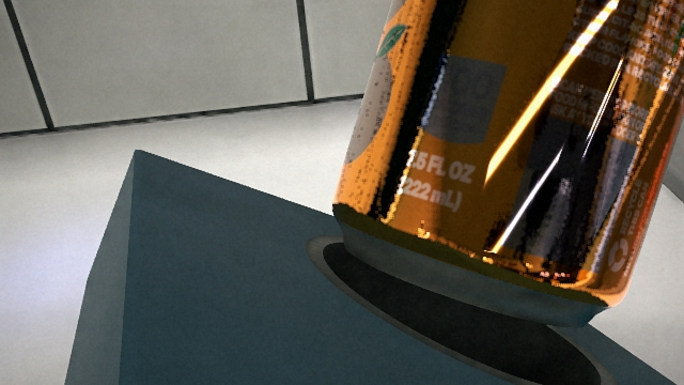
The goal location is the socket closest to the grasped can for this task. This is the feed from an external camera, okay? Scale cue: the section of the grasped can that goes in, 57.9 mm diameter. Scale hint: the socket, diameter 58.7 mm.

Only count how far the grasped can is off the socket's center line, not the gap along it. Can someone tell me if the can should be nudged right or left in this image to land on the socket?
It should be nudged right.
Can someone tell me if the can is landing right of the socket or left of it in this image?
It's landing left of it.
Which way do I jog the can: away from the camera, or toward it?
away
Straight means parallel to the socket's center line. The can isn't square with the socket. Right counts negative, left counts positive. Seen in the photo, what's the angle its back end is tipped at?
7°
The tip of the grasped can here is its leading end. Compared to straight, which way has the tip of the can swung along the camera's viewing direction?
Toward the camera
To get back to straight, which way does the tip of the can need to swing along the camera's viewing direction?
Away from the camera
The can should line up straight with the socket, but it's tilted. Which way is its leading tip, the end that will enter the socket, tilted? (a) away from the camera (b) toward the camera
b
